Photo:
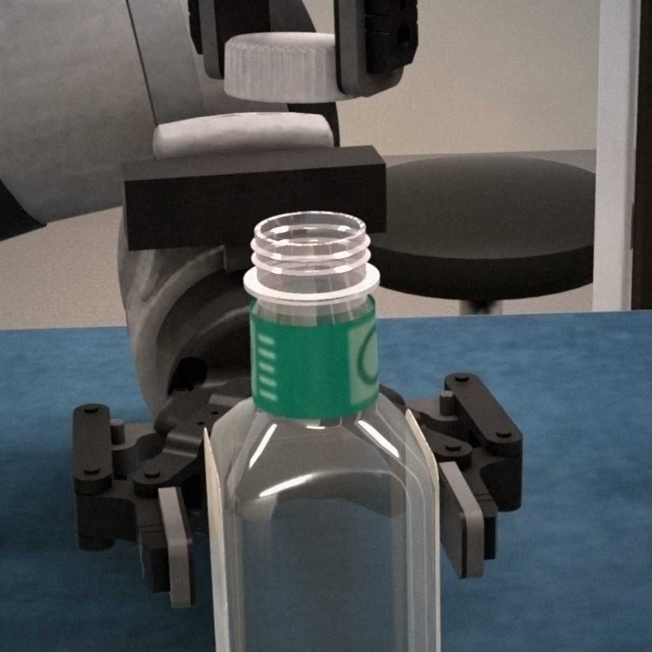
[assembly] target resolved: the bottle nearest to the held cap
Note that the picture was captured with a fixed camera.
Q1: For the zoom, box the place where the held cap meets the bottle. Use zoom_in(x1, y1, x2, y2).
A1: zoom_in(120, 40, 480, 400)
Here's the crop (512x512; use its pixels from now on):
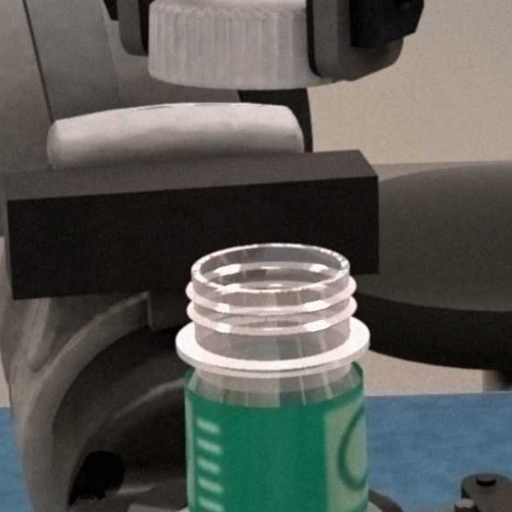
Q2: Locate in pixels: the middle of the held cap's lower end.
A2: [248, 75]
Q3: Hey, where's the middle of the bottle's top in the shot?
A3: [270, 267]
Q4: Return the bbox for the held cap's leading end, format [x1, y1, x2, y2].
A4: [148, 61, 347, 90]
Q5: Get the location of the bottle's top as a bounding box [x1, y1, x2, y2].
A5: [191, 243, 349, 292]
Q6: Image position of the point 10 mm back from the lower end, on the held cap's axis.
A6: [248, 20]
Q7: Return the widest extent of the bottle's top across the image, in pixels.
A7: 158 px
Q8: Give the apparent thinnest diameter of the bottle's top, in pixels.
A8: 49 px
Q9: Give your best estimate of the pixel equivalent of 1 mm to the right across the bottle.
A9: 5.2
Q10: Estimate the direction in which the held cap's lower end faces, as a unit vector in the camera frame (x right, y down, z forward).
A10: [-0.02, 0.96, 0.26]
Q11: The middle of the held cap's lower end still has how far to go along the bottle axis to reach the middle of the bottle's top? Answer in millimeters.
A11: 38.8 mm
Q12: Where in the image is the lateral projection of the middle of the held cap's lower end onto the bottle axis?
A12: [263, 68]
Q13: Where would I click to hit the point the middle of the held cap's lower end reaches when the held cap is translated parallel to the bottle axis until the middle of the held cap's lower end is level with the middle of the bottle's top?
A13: [255, 275]
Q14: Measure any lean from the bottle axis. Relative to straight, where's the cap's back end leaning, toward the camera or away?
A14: It's leaning away from the camera.
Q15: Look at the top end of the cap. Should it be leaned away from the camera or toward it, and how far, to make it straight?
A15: Toward the camera, 6 degrees
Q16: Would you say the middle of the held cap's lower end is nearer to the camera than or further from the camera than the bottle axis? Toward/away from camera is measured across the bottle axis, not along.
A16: nearer
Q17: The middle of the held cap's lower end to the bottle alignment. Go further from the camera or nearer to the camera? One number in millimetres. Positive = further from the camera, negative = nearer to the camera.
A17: 4.5
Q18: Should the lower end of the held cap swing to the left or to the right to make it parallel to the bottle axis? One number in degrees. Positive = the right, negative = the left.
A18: 3
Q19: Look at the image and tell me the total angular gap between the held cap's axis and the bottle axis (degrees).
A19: 6°
